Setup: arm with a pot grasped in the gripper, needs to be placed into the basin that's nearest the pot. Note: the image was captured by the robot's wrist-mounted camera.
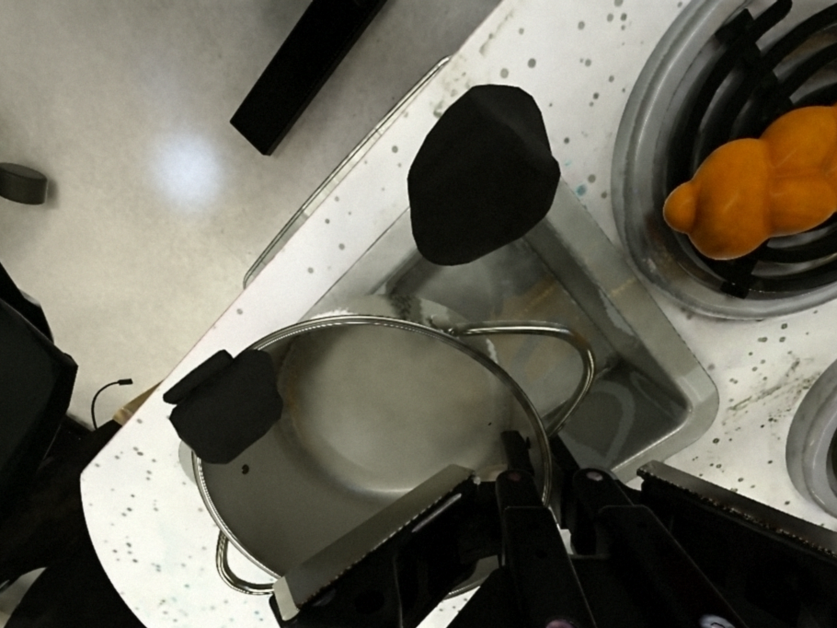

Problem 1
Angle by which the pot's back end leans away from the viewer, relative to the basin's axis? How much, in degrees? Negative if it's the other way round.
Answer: -1

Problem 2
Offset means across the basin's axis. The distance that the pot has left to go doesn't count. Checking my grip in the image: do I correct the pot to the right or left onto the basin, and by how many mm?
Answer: Right, 23.4 mm

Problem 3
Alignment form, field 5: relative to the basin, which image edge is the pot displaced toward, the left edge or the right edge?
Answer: Left edge

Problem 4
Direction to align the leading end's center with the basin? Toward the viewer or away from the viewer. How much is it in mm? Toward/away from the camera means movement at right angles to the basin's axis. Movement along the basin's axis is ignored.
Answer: away, 21.3 mm

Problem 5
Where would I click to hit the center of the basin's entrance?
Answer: (435, 441)

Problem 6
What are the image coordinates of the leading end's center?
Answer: (397, 403)

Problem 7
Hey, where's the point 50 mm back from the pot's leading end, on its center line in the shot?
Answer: (379, 467)

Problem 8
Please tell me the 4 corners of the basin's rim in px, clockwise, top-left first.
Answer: (193, 464), (504, 161), (701, 415), (395, 605)

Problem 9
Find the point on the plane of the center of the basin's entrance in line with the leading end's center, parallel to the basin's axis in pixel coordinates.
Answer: (397, 400)
